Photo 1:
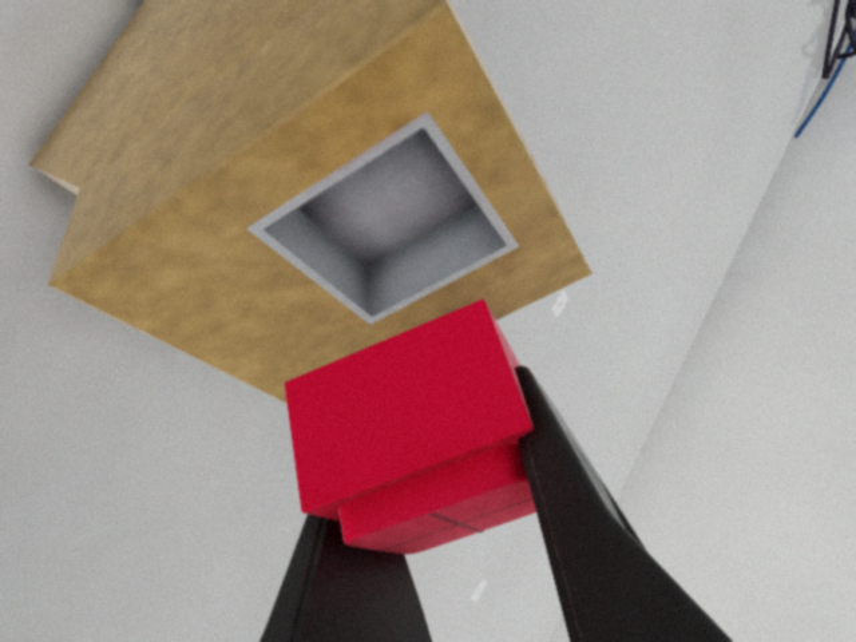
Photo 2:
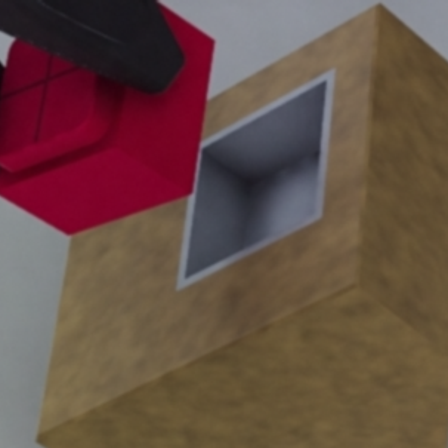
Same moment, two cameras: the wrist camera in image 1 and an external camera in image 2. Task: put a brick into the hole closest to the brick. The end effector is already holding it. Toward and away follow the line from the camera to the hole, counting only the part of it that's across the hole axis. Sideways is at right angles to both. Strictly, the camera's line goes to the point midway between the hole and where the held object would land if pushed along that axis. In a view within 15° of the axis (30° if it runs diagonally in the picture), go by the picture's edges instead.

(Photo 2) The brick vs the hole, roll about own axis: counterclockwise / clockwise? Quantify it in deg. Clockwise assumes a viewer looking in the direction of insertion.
clockwise, 9°
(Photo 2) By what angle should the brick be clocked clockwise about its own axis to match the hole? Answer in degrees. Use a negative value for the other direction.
-9
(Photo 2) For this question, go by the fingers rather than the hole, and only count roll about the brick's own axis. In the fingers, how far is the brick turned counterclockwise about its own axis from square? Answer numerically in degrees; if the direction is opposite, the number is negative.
-10
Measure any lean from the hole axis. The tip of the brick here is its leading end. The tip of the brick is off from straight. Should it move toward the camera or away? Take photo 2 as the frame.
toward
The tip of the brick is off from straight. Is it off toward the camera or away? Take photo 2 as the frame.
away
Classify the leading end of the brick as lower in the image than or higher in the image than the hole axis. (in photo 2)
lower
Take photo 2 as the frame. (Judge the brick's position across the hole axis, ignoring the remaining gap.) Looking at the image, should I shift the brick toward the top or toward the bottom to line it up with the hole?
Shift it toward the top of the image.
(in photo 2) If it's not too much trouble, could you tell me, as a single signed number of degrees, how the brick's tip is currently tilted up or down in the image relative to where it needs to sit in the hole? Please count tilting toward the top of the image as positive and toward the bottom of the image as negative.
+4°
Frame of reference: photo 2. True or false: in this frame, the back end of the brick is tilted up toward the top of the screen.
False
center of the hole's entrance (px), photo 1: (393, 238)
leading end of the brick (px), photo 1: (418, 378)
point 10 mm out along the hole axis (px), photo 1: (401, 277)
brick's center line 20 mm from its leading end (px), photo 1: (452, 496)
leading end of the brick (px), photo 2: (141, 139)
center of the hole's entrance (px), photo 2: (255, 179)
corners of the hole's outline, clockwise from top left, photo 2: (201, 148), (327, 79), (314, 213), (184, 279)
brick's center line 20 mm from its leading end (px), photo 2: (63, 89)
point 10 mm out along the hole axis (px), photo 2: (219, 151)
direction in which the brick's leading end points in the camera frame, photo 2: [0.69, 0.40, 0.60]
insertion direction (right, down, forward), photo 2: [0.70, 0.50, 0.51]
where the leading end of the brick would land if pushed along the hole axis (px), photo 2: (239, 213)
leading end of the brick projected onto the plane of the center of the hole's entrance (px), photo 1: (396, 265)
